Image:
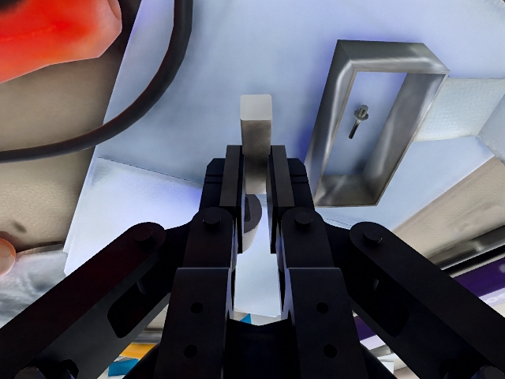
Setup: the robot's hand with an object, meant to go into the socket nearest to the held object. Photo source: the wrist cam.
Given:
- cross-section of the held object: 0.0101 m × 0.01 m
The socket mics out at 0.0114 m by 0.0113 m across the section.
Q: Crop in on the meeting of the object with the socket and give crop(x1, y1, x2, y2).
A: crop(180, 120, 310, 250)
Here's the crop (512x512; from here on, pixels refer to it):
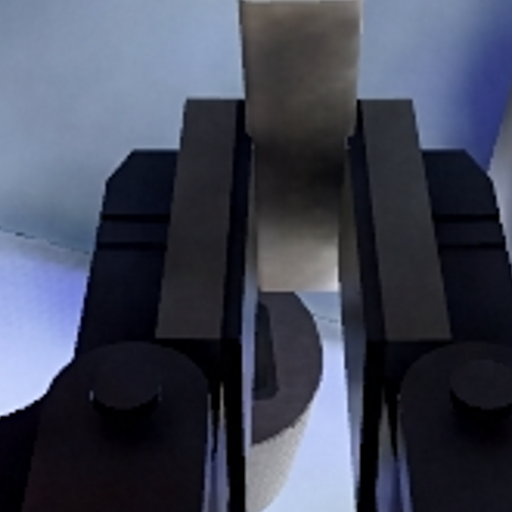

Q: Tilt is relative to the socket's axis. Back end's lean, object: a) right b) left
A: b

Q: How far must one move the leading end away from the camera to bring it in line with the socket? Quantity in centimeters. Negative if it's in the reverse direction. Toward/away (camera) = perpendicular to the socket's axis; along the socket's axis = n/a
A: -0.3

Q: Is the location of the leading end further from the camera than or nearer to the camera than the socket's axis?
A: Further

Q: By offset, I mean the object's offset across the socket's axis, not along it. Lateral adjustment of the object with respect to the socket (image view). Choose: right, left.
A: Left

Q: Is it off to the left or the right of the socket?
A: right

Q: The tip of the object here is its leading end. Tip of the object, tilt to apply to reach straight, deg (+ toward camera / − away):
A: 2°

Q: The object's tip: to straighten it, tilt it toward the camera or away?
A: Toward, by 2°.
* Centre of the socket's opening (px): x=220, y=352
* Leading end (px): x=300, y=252
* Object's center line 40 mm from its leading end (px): x=299, y=52
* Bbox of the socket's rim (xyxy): [174, 310, 268, 396]
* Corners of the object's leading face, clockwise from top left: x=256, y=214, x=342, y=212, x=344, y=290, x=257, y=292
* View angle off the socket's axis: 24 degrees
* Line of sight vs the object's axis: 26 degrees
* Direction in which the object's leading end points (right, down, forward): [0.01, 0.43, 0.90]
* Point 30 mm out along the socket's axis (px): x=238, y=245
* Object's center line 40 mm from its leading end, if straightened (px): x=352, y=46
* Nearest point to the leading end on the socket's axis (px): x=234, y=265
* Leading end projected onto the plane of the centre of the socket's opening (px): x=278, y=339
